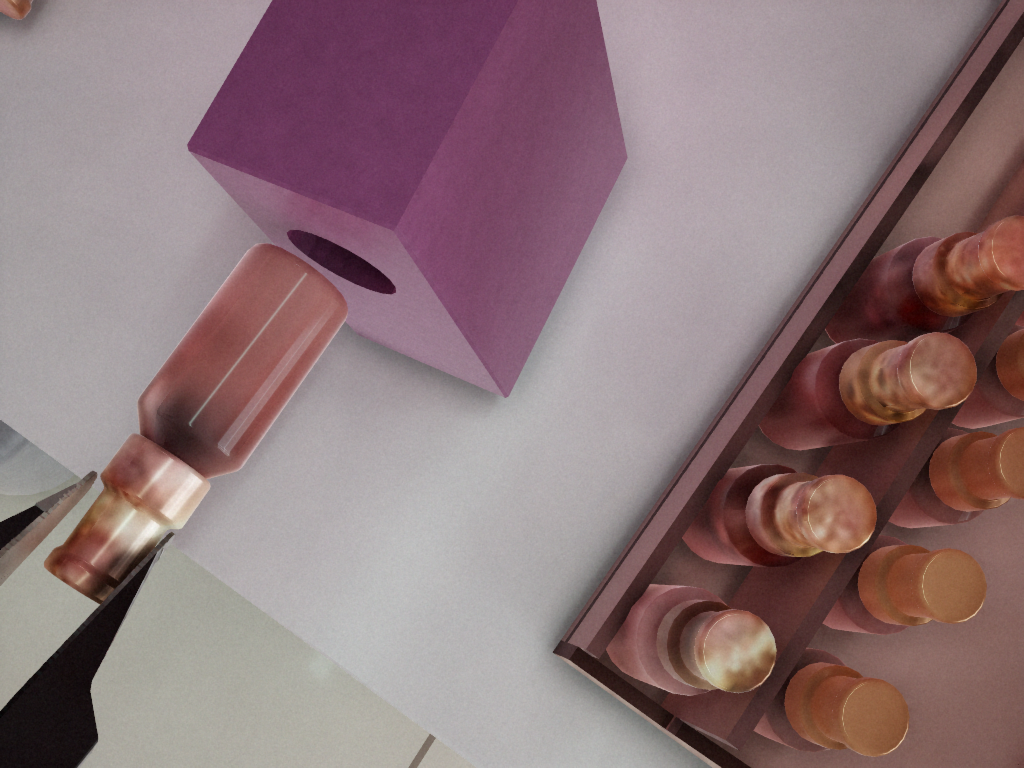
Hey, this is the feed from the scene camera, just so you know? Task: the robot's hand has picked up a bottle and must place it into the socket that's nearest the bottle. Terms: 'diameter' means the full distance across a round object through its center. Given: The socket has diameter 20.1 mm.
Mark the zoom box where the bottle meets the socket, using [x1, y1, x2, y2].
[0, 100, 630, 730]
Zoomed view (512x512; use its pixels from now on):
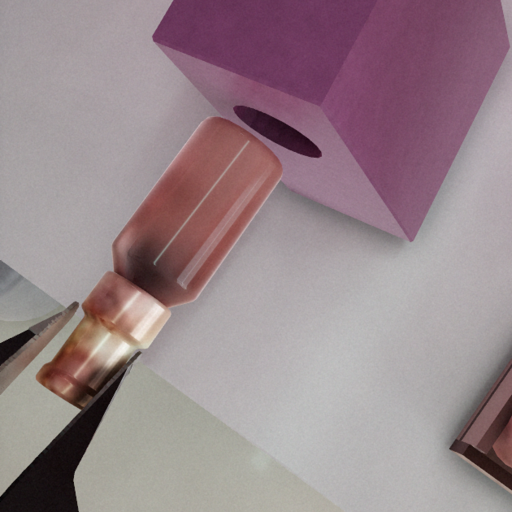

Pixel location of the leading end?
[247, 142]

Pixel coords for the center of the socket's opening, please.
[277, 132]

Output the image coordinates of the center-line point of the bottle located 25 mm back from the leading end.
[172, 245]

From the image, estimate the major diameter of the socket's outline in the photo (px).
100

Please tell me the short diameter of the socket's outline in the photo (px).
22

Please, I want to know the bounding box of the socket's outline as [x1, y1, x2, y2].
[233, 105, 321, 157]

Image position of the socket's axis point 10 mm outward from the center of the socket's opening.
[254, 175]

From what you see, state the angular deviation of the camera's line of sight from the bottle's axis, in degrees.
76.4

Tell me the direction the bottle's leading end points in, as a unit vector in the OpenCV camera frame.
[0.52, -0.81, 0.26]

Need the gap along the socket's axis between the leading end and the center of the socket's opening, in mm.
5.1

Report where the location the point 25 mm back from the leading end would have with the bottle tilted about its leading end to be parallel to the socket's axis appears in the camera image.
[186, 253]

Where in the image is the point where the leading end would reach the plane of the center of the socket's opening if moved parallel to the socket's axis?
[259, 120]

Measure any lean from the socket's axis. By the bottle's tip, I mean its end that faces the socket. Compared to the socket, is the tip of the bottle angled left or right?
Right.

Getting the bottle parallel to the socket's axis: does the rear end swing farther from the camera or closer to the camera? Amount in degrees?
2.4° farther

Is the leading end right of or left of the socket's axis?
left

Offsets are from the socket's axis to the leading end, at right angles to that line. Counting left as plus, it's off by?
4.3 mm

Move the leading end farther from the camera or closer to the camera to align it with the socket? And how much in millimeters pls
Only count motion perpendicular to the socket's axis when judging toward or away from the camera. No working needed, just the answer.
1.7 mm farther
